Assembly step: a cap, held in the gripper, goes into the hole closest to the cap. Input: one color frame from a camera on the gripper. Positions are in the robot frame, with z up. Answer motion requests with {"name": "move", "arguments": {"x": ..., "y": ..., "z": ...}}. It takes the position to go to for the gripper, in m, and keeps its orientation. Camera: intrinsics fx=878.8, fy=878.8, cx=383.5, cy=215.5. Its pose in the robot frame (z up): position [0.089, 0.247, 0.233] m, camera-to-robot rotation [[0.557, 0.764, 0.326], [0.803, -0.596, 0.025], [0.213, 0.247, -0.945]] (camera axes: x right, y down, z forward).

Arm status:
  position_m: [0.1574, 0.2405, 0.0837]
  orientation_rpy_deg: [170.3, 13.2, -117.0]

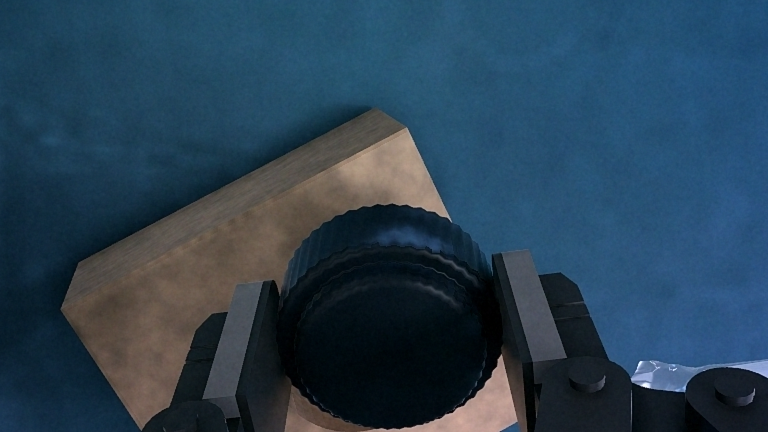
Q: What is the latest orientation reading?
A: [170.3, 13.2, -117.0]
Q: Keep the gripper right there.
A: {"name": "move", "arguments": {"x": 0.1574, "y": 0.2405, "z": 0.0837}}
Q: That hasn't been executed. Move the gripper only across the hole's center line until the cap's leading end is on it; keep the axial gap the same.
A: {"name": "move", "arguments": {"x": 0.1785, "y": 0.2264, "z": 0.0837}}
